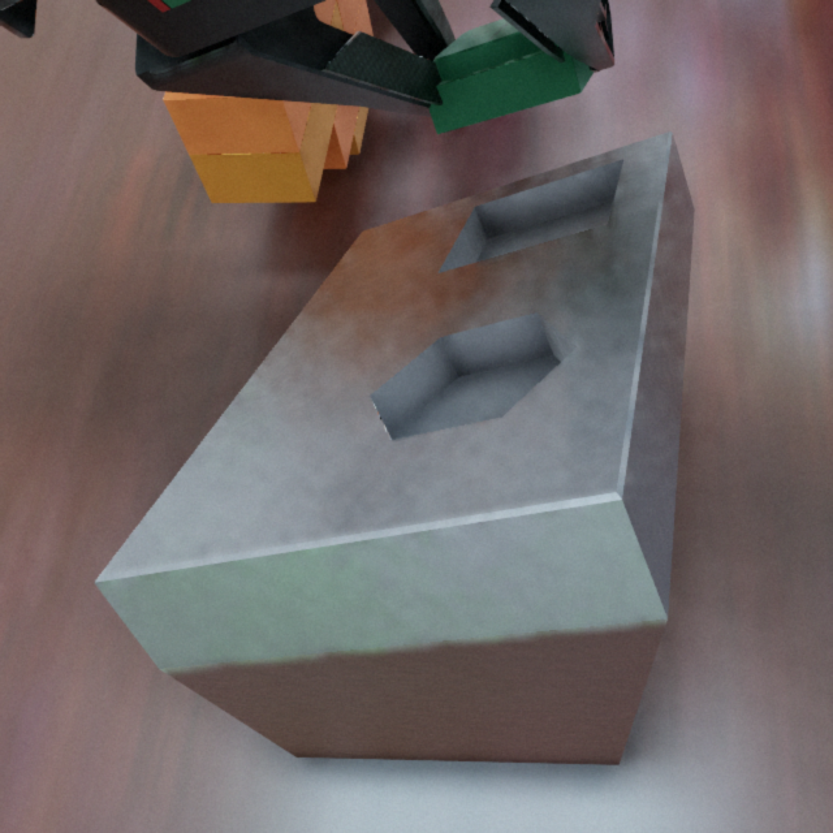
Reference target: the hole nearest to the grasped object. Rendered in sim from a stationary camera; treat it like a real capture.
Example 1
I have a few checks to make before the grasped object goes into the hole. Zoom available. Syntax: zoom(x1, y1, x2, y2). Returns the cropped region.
zoom(290, 0, 720, 430)
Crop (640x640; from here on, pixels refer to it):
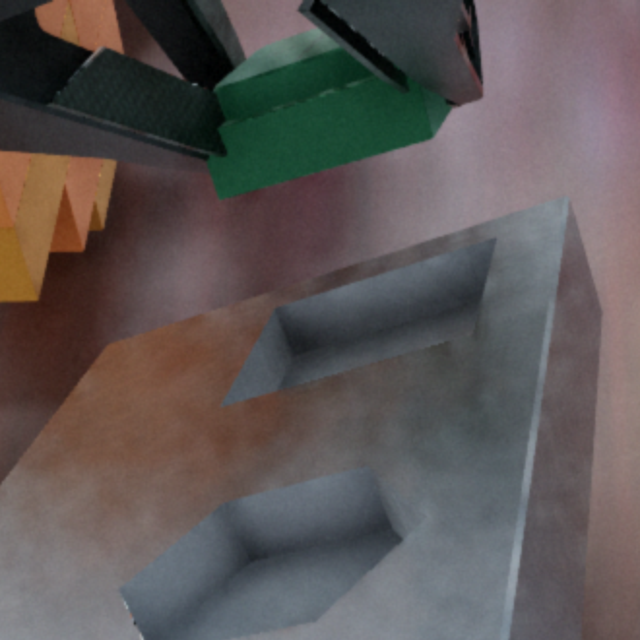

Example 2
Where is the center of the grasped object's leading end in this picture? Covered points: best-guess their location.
[348, 138]

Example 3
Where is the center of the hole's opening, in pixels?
[363, 319]

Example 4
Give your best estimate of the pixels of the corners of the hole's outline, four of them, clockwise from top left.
[275, 307], [497, 236], [473, 333], [219, 407]

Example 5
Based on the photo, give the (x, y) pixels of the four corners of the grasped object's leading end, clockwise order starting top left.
[277, 137], [471, 78], [433, 138], [218, 201]

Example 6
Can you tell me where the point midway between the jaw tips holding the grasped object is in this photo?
[344, 89]

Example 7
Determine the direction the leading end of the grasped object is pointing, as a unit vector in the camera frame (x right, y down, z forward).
[0.34, 0.82, 0.45]

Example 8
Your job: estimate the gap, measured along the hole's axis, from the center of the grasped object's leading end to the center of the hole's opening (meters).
0.0209 m

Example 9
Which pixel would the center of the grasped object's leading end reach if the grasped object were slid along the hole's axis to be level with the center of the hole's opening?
[395, 271]

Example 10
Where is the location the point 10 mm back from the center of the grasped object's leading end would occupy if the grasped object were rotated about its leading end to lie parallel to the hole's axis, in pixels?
[324, 69]

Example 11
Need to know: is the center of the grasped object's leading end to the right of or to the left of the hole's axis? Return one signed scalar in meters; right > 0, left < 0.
0.0067

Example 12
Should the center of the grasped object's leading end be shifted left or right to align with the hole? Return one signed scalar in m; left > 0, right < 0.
0.0067

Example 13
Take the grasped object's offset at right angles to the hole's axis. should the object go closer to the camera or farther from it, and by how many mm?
closer to the camera, 15.8 mm

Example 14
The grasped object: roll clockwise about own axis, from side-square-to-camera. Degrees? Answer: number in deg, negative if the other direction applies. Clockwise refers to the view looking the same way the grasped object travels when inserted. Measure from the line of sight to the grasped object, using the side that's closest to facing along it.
17.0

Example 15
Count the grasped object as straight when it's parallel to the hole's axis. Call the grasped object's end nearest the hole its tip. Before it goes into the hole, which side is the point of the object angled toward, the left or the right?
It's angled toward the left.

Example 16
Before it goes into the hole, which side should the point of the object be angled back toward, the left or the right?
It should be angled back toward the right.

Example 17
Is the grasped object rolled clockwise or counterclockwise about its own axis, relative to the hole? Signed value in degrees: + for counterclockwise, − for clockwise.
-3.2

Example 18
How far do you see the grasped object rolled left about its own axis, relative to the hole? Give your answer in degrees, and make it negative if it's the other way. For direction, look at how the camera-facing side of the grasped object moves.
3.2
